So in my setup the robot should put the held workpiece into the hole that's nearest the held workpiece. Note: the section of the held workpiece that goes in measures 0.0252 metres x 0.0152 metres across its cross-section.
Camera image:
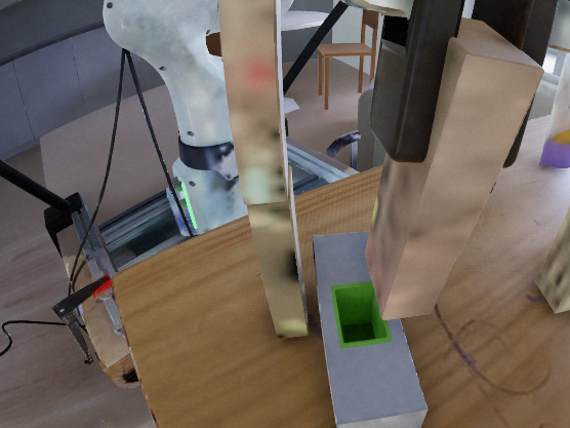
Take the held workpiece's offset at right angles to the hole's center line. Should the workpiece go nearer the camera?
No

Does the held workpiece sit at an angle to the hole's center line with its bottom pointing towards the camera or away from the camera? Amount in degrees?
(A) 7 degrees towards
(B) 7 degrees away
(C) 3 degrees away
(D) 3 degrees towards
B

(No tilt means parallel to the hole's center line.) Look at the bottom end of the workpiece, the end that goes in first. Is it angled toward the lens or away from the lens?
away

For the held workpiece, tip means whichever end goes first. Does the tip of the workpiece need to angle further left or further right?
Further right

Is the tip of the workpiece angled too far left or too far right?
Too far left

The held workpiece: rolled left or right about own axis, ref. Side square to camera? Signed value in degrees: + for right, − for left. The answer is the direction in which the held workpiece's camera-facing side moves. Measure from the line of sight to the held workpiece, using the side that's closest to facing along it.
29
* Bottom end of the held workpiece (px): x=396, y=282
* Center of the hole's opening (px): x=359, y=312
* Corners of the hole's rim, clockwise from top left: x=334, y=289, x=373, y=285, x=387, y=337, x=343, y=343
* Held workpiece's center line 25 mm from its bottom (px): x=414, y=226
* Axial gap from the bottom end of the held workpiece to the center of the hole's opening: 30.7 mm
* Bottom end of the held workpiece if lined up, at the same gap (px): x=361, y=253
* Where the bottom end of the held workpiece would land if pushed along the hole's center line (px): x=389, y=340
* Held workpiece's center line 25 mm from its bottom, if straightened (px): x=404, y=216
